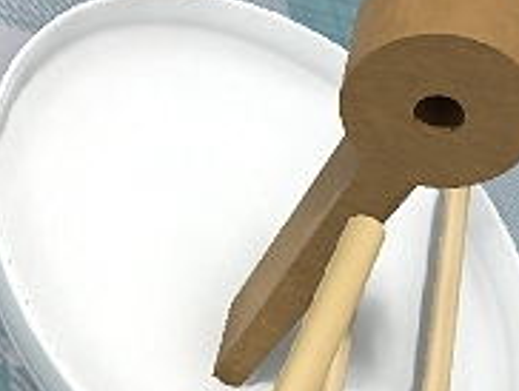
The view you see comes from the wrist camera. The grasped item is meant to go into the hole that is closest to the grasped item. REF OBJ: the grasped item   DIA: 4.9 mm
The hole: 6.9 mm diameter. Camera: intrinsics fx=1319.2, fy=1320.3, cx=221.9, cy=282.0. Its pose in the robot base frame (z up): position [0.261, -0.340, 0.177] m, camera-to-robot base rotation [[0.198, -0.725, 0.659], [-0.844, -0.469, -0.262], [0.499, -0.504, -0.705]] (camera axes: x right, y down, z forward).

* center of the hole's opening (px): (438, 115)
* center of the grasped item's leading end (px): (368, 225)
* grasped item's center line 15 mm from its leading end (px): (324, 326)
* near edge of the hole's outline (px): (442, 95)
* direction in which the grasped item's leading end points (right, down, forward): [0.39, -0.80, 0.45]
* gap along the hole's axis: 26.2 mm
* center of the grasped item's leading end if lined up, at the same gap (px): (419, 251)
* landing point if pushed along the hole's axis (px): (392, 90)

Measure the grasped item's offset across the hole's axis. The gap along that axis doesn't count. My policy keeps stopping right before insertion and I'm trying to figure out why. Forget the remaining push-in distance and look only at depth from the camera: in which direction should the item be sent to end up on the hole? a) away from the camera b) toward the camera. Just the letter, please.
a

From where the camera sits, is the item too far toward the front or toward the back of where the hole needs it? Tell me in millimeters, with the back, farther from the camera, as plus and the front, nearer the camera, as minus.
-3.1 mm

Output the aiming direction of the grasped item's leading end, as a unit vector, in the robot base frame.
[0.96, -0.07, 0.29]

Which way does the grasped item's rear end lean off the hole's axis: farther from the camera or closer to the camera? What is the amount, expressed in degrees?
farther, 13 deg

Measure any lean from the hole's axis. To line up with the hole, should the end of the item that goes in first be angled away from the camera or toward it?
away

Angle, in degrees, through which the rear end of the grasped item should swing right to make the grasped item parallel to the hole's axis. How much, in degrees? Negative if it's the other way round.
+12

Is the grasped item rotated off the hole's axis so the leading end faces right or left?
right

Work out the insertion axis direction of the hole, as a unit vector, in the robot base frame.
[1.00, 0.00, 0.00]

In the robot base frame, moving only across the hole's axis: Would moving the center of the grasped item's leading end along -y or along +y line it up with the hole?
-y

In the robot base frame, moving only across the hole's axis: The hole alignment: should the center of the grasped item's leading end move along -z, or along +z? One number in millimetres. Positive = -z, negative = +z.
-0.6
